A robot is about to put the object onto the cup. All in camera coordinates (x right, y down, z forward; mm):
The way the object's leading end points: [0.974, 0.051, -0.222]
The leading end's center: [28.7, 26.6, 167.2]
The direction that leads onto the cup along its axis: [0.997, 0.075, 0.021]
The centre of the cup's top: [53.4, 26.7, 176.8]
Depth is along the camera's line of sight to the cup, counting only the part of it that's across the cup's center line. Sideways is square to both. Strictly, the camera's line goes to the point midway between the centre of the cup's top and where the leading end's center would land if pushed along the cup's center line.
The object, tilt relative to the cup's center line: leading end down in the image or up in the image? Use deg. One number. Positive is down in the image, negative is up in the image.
1

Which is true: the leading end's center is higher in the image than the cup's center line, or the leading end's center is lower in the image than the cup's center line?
Lower

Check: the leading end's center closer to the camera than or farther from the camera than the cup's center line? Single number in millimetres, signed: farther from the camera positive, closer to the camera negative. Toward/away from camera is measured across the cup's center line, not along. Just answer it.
-8.8

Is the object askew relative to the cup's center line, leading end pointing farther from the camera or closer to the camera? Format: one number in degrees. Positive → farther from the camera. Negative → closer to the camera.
-14
